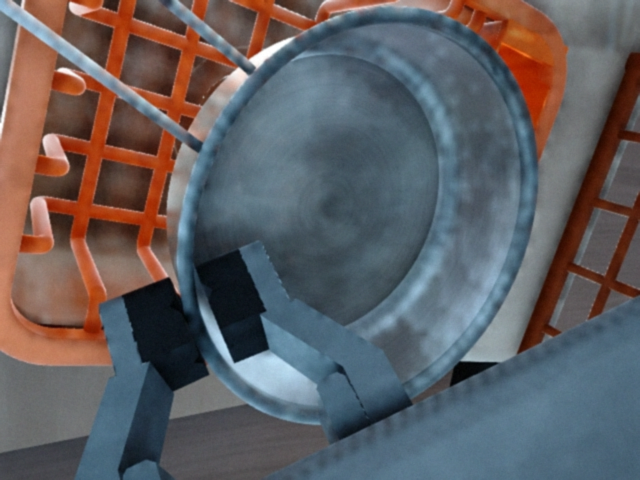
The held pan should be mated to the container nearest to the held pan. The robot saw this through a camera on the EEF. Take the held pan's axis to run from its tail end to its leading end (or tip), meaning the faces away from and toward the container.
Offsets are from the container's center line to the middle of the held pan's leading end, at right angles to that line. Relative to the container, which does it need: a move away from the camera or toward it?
away
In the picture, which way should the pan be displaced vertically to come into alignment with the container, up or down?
Up
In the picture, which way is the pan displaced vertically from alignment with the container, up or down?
Down
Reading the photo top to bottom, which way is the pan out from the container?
Toward the bottom
